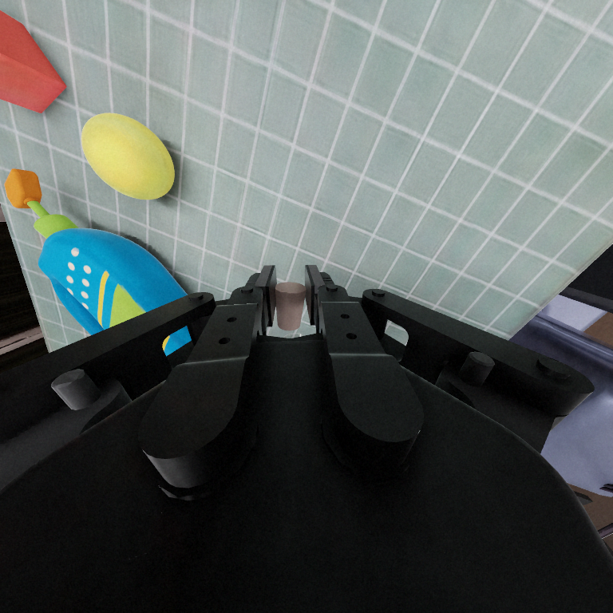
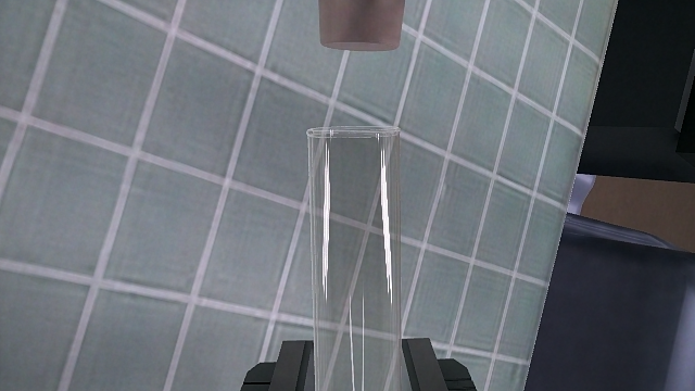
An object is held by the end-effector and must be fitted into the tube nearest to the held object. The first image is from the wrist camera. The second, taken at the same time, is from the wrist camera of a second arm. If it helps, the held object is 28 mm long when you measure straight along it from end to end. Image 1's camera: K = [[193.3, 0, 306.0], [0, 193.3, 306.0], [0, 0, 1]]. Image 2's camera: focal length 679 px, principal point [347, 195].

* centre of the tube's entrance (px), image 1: [295, 339]
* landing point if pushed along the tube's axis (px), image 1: [289, 344]
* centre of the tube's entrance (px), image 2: [353, 128]
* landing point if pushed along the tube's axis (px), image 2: [360, 130]
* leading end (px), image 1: [288, 324]
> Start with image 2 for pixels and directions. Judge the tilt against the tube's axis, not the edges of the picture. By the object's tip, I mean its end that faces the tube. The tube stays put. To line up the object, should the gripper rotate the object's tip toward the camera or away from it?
Rotate the tip 3.0° away from the camera.
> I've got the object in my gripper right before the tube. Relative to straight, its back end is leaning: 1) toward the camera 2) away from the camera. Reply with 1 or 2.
2
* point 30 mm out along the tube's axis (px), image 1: [293, 303]
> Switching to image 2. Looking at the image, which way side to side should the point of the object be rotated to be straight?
Right
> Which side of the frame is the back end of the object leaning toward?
Right
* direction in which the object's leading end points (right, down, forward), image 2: [-0.04, 0.99, 0.10]
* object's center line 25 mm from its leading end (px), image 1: [290, 290]
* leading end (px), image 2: [359, 47]
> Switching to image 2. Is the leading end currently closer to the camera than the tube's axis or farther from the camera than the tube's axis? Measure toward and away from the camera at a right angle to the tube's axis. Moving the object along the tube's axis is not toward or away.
closer
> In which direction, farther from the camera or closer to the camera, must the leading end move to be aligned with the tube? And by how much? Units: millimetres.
farther, 6.2 mm
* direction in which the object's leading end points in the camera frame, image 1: [-0.08, 0.90, 0.44]
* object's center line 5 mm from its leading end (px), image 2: [360, 20]
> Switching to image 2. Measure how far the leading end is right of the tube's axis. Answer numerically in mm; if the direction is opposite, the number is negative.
+1.5
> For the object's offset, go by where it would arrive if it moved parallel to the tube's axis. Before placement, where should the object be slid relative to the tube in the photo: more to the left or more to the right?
It should be slid more to the left.
